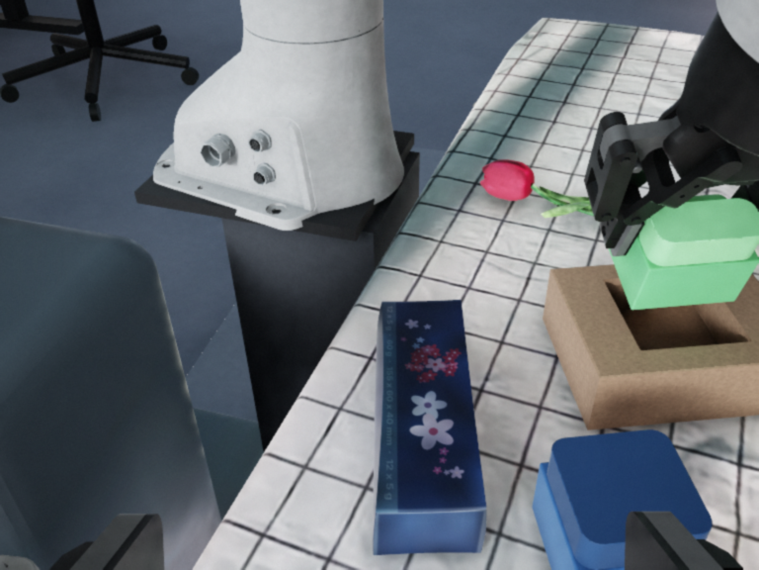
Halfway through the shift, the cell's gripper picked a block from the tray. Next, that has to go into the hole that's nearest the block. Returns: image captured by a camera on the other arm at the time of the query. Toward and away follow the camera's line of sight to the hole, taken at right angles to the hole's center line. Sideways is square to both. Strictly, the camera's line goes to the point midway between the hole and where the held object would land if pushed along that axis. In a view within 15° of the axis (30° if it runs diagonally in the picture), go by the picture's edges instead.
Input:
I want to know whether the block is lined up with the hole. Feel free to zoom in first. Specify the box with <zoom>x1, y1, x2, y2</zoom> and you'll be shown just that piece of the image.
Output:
<zoom>469, 120, 759, 410</zoom>
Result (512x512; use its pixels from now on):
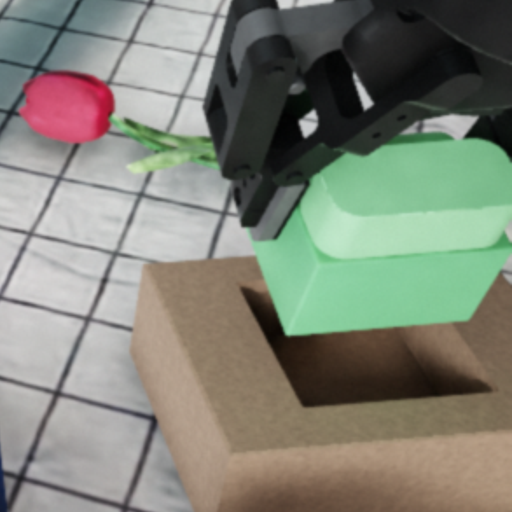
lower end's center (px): [347, 255]
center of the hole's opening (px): [361, 333]
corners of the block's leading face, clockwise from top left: [232, 194], [403, 181], [470, 321], [285, 337]
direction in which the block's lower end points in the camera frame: [0.00, 0.61, 0.79]
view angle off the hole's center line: 52°
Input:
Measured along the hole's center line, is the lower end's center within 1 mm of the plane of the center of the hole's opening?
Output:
no
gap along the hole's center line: 26 mm
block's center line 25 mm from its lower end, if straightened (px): [363, 195]
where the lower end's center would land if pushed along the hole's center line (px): [330, 314]
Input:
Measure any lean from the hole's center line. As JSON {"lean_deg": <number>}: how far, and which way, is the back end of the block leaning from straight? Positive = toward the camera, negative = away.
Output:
{"lean_deg": 12}
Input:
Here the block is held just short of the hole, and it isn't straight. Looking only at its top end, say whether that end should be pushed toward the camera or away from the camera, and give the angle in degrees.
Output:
Away from the camera, 12°
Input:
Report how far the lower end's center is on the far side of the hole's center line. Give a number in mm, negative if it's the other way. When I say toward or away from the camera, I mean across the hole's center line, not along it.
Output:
6
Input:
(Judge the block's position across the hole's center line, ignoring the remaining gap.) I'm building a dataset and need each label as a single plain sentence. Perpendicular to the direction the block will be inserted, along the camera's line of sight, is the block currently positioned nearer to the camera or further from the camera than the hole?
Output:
It is positioned further from the camera.
